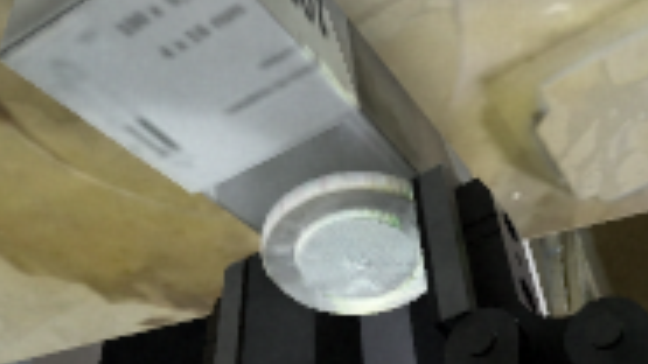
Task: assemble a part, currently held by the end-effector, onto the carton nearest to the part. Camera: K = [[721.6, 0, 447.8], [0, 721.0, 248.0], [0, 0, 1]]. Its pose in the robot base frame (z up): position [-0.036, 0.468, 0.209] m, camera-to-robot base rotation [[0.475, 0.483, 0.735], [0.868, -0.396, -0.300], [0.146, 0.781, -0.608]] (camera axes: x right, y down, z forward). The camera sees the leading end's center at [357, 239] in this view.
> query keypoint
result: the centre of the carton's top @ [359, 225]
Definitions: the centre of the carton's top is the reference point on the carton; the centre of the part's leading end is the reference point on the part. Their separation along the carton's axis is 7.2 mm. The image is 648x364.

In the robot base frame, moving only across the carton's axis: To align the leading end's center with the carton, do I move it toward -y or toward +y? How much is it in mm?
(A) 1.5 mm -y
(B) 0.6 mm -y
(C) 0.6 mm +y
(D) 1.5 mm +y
A

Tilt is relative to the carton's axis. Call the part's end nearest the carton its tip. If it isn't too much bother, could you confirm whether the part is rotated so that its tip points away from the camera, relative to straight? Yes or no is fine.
Yes

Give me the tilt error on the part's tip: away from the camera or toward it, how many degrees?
Away from the camera, 4.7°

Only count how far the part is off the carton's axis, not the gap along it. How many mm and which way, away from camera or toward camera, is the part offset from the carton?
3.9 mm toward the camera.

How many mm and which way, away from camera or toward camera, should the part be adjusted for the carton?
3.9 mm away from the camera.

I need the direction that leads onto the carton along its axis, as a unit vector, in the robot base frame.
[0.00, 0.00, -1.00]

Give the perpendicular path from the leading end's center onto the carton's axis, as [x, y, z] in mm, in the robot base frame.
[3.6, -1.5, 0.0]
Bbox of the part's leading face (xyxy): [262, 168, 449, 298]
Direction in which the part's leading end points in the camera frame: [-0.12, -0.73, 0.67]
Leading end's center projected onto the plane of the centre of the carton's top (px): [355, 214]
